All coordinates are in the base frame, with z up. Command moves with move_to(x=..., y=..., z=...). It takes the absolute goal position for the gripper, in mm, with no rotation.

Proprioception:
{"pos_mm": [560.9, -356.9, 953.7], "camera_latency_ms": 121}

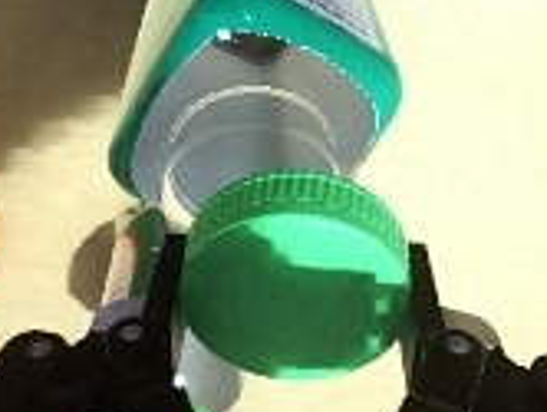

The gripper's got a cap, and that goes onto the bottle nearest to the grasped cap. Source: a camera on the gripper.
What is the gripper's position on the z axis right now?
953.7

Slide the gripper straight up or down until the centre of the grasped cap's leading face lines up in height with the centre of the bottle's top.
move_to(x=560.9, y=-356.9, z=917.7)
